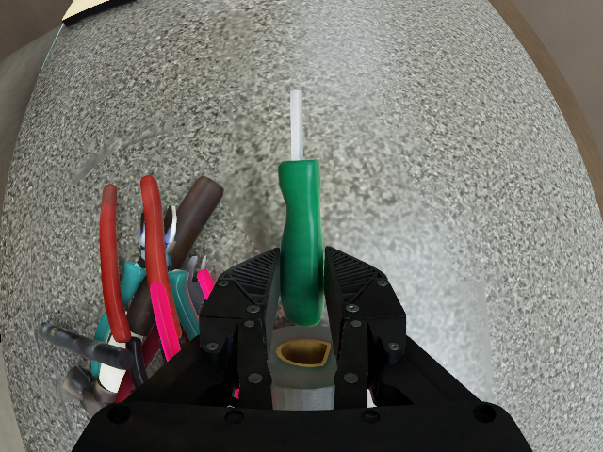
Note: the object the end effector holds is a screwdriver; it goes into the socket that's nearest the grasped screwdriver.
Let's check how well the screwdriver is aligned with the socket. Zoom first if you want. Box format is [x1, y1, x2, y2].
[180, 120, 470, 410]
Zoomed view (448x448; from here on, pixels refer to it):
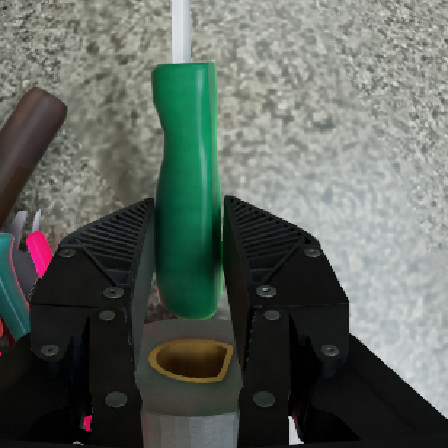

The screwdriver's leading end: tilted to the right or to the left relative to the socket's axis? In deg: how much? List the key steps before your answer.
Leading end at (193, 313)
50 mm back along its center line: (189, 191)
If it were straight, that would be at (191, 187)
The difference has a component of 2.4 px to the left
At about 2.81 px/mm, that's 2.4 / 2.81 = 0.9 mm
Its tail end leans asin(0.9 / 50) = 1° that way, so its leading end points to the right
Answer: Right, 1 deg

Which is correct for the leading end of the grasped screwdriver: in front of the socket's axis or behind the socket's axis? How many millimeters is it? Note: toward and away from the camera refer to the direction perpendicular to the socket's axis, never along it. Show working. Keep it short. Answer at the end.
Leading end at (193, 313), socket at (194, 358)
Gap along the axis ≈ 15.9 mm
Pushed straight in, it lands at (193, 347)
Its miss has a component of 11.3 px away from the viewer
Scale that way ≈ 1.3 px/mm
Offset = 11.3 / 1.3 = 8.7 mm
Answer: Behind, 8.7 mm

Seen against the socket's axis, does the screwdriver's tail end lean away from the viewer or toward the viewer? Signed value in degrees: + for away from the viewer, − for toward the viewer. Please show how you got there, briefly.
If it were straight, the screwdriver would be seen about 63° from end-on
It's seen about 58° from end-on
Its tail end leans 63 - 58 = 5° toward the viewer, so its leading end points away from the viewer
Answer: -5
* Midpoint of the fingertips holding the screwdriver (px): (189, 229)
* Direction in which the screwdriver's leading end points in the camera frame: [0.03, 0.97, 0.24]
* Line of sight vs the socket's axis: 57 deg
